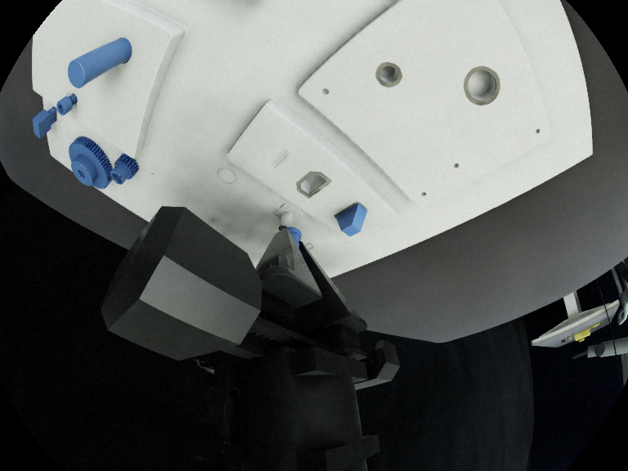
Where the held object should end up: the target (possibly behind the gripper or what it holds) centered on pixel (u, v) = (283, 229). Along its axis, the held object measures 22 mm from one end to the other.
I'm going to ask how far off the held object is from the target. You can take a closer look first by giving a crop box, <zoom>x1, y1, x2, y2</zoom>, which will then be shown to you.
<zoom>230, 160, 330, 260</zoom>
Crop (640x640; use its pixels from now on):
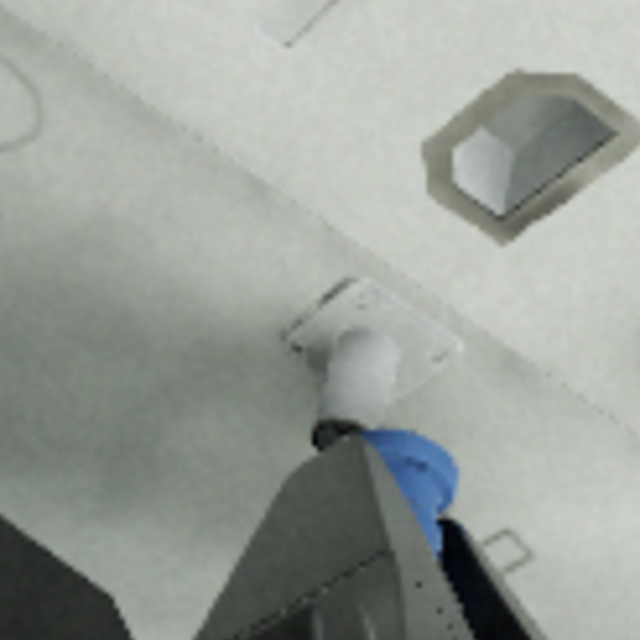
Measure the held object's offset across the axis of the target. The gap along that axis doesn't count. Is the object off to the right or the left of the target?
It's off to the right.
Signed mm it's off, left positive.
-7.1 mm
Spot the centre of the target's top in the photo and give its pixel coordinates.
(343, 443)
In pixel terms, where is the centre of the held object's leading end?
(399, 463)
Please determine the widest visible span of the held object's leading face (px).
122 px
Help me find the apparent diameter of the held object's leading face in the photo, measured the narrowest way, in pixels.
70 px
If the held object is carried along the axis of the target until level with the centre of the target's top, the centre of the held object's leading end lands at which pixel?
(404, 442)
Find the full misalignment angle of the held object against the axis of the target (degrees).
2°
